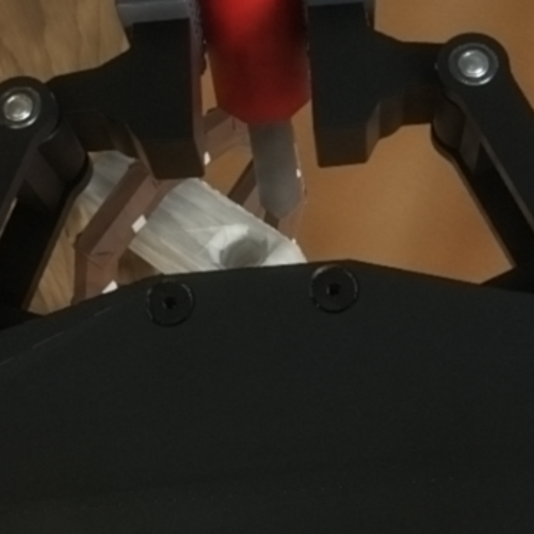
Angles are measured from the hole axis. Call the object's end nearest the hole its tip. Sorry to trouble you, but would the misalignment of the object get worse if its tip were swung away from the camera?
No
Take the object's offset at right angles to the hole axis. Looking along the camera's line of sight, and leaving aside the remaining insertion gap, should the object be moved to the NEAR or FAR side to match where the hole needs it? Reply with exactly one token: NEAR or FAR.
FAR
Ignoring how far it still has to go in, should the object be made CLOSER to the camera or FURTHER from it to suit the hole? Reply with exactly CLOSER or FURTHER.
FURTHER
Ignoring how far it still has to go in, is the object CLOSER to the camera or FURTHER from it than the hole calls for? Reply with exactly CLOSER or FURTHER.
CLOSER
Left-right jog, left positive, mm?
8 mm
